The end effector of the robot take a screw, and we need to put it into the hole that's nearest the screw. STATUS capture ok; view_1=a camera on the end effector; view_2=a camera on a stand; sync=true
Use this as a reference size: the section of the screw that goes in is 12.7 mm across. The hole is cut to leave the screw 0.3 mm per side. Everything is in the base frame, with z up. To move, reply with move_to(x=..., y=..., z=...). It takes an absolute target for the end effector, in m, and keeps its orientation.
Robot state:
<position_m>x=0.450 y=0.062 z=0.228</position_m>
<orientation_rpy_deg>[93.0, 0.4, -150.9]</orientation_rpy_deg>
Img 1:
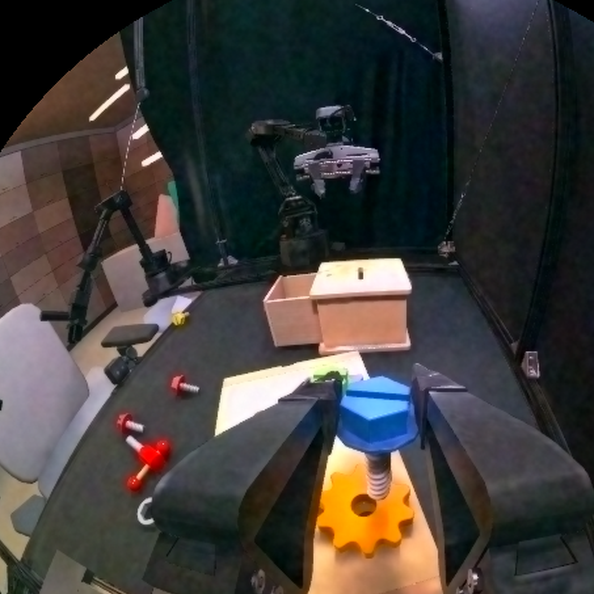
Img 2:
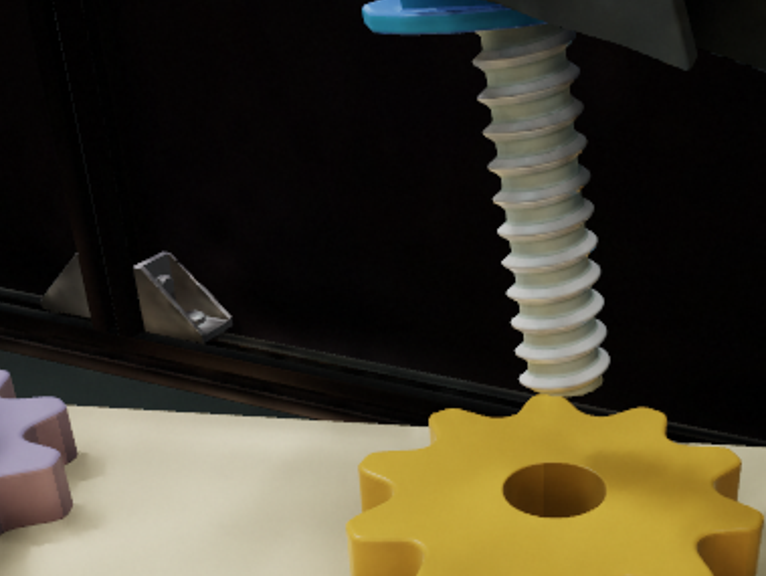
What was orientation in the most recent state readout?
[93.0, 0.4, -150.9]
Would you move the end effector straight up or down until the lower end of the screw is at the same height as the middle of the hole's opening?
move_to(x=0.450, y=0.062, z=0.217)
